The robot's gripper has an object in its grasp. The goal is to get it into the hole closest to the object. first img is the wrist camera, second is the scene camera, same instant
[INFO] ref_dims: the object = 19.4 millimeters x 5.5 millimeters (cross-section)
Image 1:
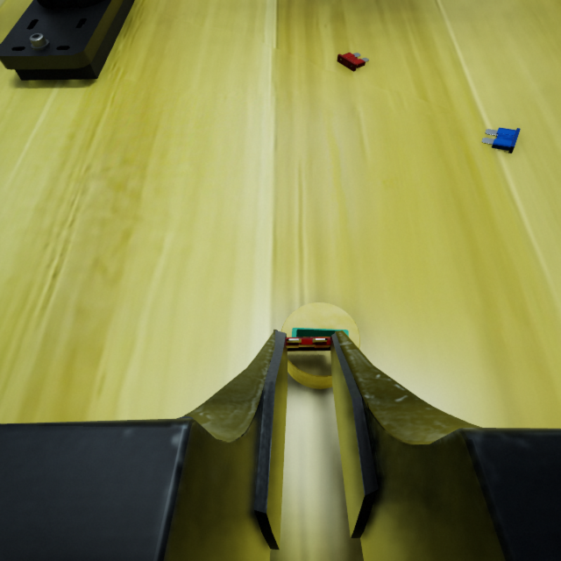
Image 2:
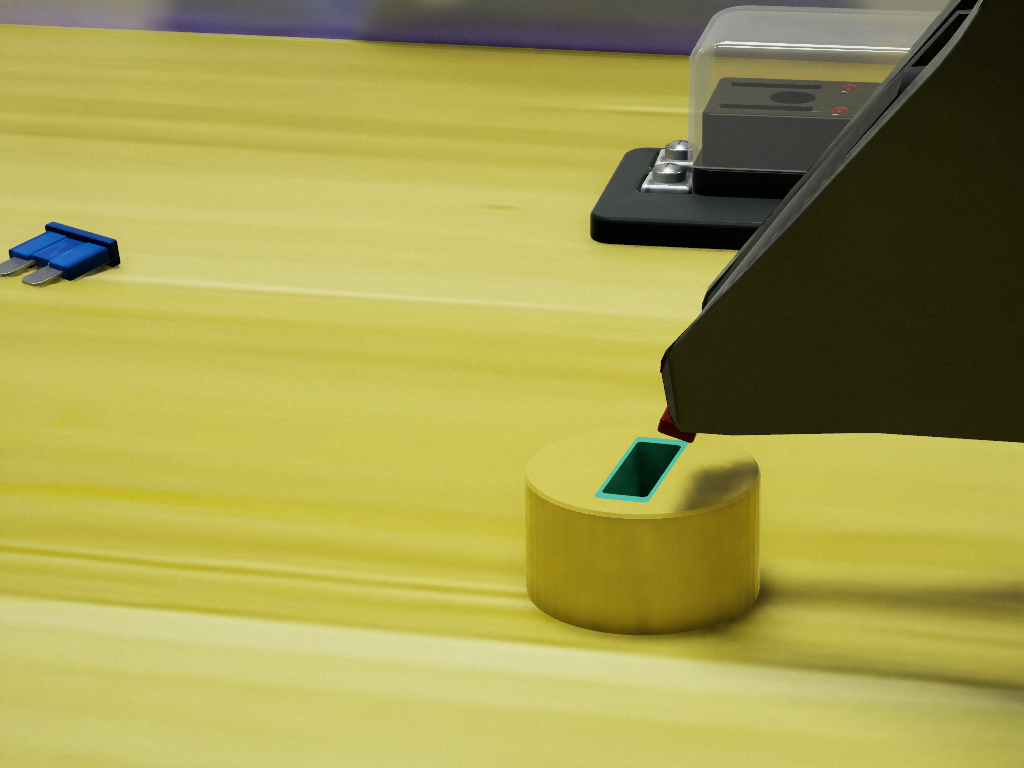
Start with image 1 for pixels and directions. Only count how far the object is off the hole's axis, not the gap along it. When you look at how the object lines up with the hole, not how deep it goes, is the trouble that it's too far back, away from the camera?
No
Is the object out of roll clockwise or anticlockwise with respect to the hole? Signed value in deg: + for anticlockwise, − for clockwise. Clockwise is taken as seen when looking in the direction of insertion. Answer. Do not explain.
3.5
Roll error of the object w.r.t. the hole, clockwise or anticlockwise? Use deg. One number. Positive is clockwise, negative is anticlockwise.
-3.5
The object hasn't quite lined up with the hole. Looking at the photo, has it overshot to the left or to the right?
It has overshot to the left.
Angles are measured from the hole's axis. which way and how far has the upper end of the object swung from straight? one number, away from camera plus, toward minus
-16.4°
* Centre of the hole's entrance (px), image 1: (320, 337)
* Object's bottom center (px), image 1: (306, 344)
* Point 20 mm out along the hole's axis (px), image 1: (322, 317)
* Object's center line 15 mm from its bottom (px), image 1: (306, 340)
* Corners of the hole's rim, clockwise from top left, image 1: (296, 329), (344, 330), (344, 345), (295, 343)
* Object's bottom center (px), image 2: (686, 413)
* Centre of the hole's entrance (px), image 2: (642, 468)
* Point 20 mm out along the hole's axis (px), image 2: (642, 340)
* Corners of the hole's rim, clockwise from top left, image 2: (638, 441), (682, 445), (646, 497), (600, 492)
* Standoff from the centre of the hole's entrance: 12 mm
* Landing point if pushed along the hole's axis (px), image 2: (686, 489)
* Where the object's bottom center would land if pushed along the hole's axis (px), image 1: (306, 354)
